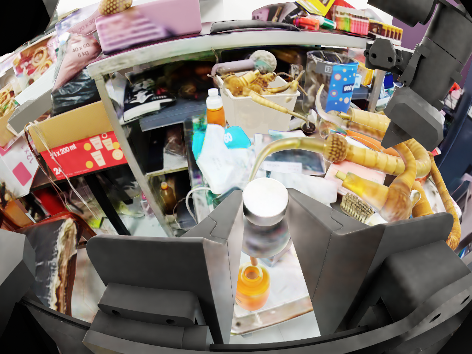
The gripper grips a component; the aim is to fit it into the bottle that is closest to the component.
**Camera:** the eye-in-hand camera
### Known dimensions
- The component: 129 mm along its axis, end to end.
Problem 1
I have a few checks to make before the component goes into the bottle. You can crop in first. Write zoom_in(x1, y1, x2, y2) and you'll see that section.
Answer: zoom_in(200, 230, 300, 330)
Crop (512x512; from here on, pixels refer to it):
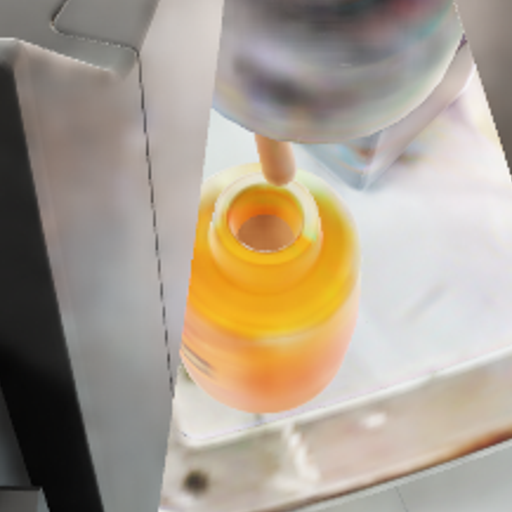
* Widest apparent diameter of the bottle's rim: 74 px
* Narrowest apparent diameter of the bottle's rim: 67 px
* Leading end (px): (279, 170)
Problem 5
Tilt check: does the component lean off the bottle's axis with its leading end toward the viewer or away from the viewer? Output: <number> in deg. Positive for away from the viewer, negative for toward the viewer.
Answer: +8
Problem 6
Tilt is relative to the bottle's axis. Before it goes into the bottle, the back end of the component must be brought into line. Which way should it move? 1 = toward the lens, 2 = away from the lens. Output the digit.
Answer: 2
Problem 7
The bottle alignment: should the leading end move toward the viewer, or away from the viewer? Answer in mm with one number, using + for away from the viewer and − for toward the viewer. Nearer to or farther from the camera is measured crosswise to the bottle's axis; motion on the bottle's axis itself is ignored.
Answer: -8
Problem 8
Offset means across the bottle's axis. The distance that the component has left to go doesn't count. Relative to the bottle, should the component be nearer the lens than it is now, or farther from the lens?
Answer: Nearer
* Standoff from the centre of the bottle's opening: 6 mm
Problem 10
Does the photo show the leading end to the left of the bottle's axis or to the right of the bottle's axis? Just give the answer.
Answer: Right
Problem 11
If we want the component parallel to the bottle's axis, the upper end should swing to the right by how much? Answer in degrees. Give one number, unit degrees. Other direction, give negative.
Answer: -1
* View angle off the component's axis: 15 degrees
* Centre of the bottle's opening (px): (266, 216)
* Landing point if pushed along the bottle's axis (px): (278, 182)
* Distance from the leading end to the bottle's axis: 8 mm
